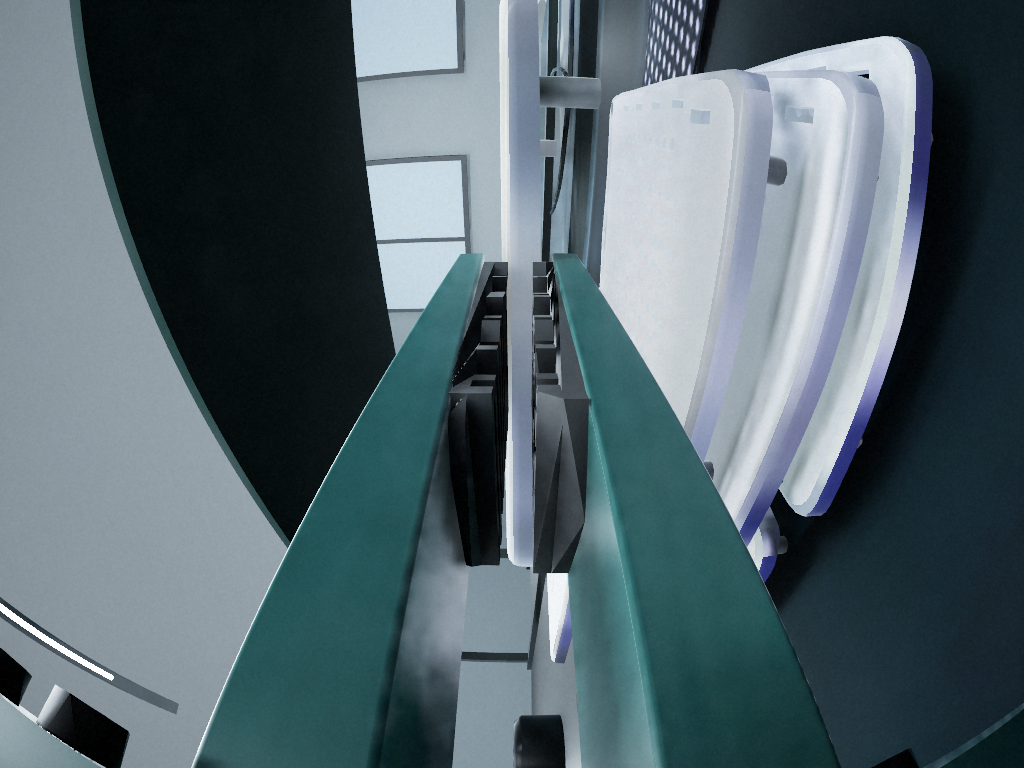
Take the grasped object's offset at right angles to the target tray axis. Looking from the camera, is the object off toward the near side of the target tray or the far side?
Near side
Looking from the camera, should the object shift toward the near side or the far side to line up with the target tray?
Far side
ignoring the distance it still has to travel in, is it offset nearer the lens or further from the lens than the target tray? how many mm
nearer the lens, 9.8 mm
